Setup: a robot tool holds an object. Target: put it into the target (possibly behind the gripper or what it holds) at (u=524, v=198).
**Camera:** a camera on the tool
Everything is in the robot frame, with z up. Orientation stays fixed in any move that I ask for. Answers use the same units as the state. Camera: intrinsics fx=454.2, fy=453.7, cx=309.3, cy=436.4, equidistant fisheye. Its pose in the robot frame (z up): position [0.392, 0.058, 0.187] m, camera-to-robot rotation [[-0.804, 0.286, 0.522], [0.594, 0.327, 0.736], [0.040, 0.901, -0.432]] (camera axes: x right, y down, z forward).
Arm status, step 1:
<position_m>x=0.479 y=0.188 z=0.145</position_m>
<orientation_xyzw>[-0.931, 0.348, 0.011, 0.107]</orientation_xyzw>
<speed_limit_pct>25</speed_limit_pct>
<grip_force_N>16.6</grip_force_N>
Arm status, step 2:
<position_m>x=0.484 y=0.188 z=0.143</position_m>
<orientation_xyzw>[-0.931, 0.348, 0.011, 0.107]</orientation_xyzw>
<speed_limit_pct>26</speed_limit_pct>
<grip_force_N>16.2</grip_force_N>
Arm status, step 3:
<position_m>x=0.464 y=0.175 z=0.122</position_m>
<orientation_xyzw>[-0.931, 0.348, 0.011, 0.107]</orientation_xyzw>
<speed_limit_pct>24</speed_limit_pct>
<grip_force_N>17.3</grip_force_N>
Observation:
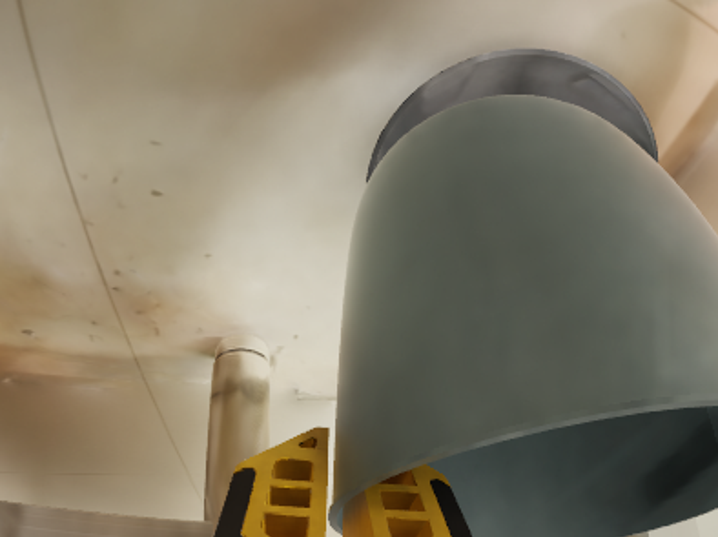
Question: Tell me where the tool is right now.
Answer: x=0.464 y=0.175 z=0.122

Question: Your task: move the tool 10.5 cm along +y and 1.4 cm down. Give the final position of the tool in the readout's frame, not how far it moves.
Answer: x=0.464 y=0.280 z=0.108
